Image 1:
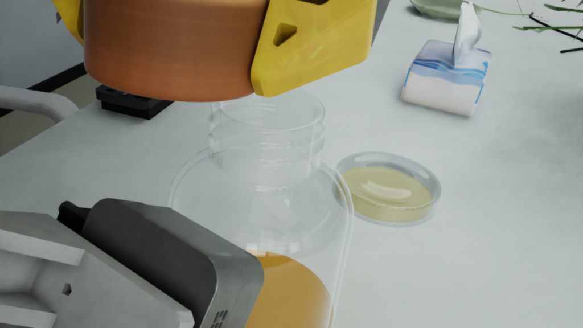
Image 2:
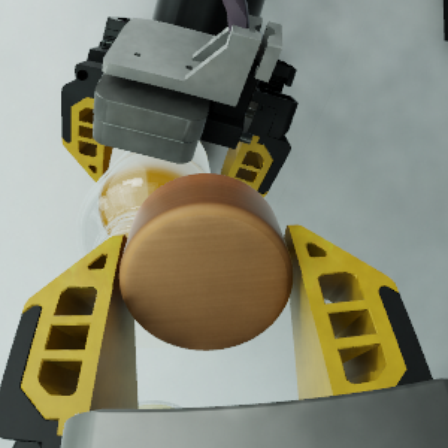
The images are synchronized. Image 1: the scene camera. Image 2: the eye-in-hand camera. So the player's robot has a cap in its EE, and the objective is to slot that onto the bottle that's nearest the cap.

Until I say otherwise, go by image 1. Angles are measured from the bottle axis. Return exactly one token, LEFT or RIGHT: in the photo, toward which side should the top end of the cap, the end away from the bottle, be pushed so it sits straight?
LEFT
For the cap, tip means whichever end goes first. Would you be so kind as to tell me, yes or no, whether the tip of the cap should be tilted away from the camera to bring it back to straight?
Yes
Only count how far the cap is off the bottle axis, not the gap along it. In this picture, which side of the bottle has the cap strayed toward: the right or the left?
It has strayed toward the left.
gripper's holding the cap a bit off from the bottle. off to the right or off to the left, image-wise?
to the left
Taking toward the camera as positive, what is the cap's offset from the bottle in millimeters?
2.9 mm
